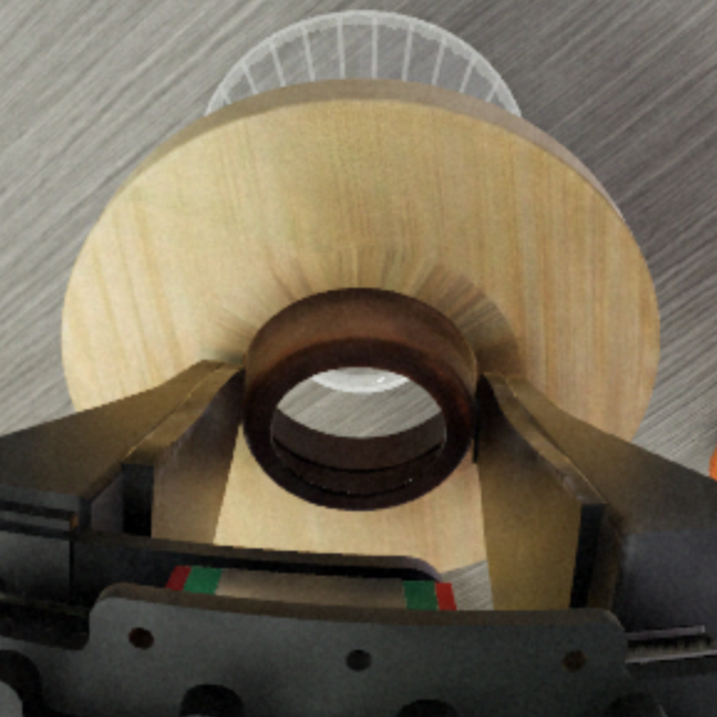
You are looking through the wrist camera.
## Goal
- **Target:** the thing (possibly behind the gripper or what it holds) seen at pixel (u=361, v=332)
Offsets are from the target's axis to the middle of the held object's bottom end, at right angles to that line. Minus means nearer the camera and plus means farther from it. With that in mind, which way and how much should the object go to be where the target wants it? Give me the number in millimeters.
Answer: -4.0 mm

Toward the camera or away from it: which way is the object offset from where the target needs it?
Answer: Away
